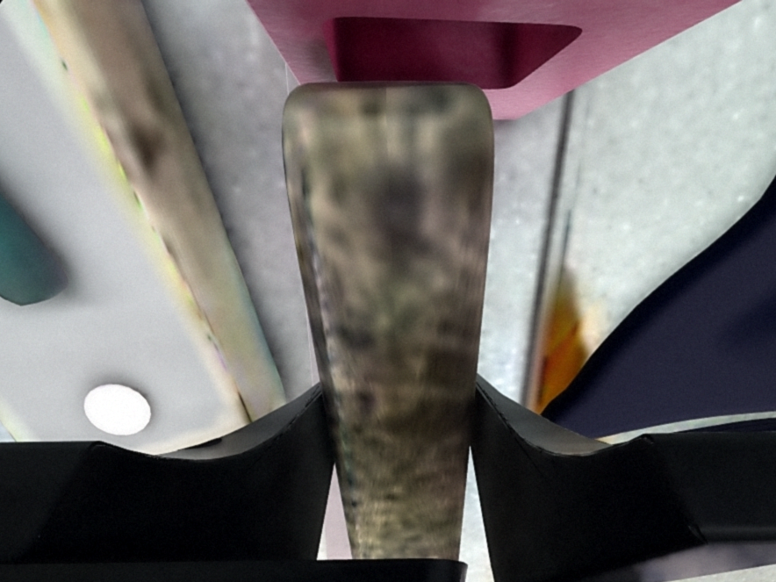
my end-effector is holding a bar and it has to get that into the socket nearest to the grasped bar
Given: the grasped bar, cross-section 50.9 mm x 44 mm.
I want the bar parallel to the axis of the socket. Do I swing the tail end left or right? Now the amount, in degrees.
0.4° right
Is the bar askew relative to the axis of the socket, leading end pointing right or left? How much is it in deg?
0.4° right
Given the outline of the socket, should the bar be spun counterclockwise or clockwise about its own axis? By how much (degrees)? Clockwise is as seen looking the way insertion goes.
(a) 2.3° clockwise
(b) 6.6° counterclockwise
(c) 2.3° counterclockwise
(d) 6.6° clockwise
d
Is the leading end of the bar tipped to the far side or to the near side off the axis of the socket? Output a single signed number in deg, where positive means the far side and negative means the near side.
-8.8
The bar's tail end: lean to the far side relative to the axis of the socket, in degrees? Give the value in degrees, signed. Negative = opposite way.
+8.8
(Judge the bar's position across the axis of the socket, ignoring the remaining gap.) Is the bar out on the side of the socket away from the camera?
Yes
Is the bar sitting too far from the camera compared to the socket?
Yes
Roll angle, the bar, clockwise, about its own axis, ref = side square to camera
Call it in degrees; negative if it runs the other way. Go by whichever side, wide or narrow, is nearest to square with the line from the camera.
-3.2
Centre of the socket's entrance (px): [439, 62]
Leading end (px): [390, 86]
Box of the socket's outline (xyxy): [317, 15, 594, 89]
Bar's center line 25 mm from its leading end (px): [394, 192]
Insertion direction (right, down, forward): [-0.01, -0.93, -0.37]
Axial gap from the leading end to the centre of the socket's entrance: 4.5 mm
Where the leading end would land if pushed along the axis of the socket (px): [389, 65]
